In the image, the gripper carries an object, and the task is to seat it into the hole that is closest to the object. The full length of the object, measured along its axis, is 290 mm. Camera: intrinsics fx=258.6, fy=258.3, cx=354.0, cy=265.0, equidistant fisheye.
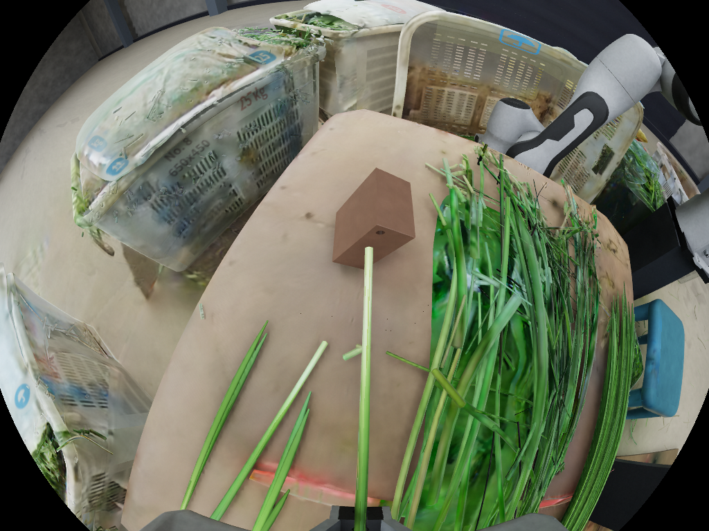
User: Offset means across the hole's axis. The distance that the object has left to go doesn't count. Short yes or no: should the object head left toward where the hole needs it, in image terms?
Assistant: No
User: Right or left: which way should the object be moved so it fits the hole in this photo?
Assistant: right
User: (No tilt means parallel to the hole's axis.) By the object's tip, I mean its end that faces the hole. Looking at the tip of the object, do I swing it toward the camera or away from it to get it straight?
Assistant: Away
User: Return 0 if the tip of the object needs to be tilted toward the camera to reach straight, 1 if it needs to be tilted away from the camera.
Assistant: 1
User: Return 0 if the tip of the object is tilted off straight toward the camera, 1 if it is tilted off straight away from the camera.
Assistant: 0
